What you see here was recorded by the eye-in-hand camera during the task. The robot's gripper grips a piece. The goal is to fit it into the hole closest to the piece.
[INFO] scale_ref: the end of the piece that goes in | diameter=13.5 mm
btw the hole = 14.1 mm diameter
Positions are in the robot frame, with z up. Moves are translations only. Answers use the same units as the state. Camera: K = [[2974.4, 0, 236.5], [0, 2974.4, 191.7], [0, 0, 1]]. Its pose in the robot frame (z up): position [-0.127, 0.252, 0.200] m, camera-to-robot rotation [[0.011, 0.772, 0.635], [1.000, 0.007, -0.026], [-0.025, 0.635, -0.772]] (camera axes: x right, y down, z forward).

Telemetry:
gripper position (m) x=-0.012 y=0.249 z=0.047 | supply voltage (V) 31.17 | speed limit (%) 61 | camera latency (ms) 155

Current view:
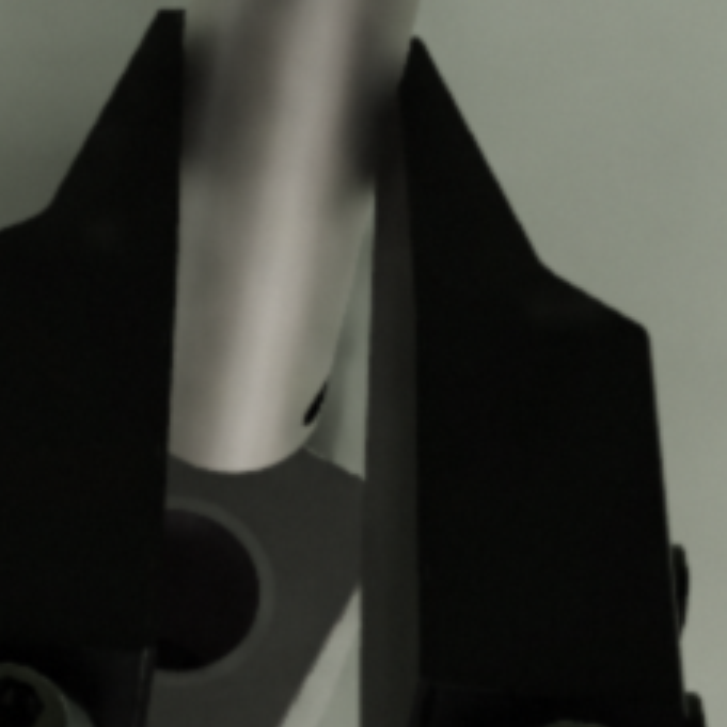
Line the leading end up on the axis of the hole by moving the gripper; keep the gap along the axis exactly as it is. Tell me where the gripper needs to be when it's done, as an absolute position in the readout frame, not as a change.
x=-0.012 y=0.249 z=0.048
